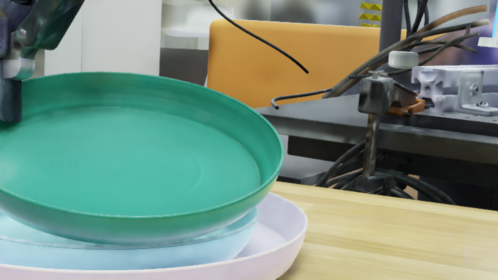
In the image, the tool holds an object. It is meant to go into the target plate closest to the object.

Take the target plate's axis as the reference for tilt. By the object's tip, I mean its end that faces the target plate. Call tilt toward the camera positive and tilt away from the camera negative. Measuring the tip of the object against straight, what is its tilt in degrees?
-17°
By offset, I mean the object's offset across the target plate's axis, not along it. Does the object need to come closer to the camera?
No.
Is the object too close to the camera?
Yes.
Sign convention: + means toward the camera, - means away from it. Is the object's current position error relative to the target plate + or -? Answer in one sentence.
The error is +.
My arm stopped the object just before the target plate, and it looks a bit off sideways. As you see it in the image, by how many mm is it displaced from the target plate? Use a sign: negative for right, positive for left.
-8 mm
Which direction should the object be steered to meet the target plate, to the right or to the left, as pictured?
It should be steered to the left.
